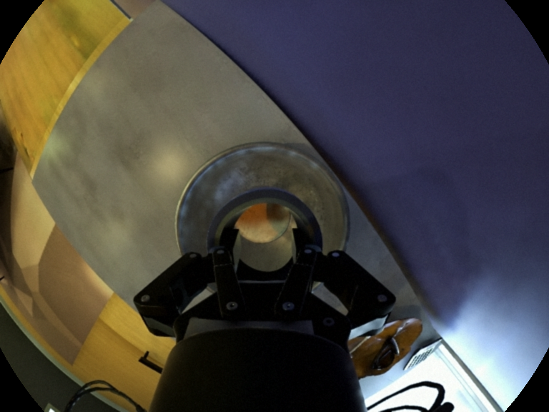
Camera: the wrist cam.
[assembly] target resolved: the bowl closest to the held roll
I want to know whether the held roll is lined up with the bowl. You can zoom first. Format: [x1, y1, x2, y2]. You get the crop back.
[30, 80, 350, 400]
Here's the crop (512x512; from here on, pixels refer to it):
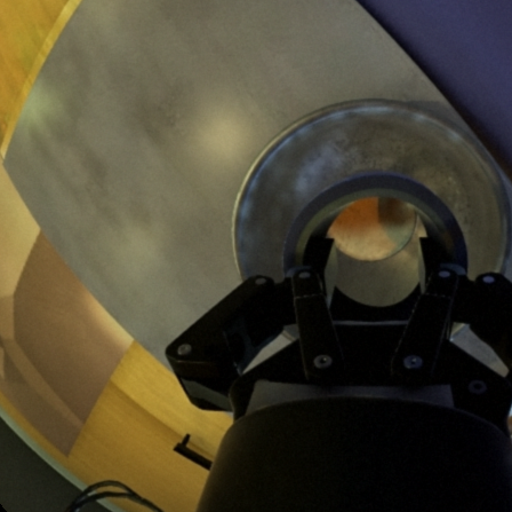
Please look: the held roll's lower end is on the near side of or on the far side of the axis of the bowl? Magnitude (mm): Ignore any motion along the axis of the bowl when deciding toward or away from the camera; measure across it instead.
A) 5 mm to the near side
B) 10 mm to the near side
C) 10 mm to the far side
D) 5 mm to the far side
B
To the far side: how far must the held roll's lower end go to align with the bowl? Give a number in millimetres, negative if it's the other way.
10
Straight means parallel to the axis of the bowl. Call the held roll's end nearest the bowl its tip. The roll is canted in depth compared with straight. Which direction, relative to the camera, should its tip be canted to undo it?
Toward the camera
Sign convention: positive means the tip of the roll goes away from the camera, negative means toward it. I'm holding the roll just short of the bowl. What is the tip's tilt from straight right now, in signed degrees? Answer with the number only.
5
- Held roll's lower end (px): [377, 257]
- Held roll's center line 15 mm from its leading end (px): [378, 266]
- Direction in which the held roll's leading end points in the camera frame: [-0.08, -0.16, 0.98]
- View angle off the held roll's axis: 19°
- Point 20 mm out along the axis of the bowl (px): [376, 263]
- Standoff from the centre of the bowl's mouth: 34 mm
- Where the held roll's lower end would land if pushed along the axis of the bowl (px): [374, 237]
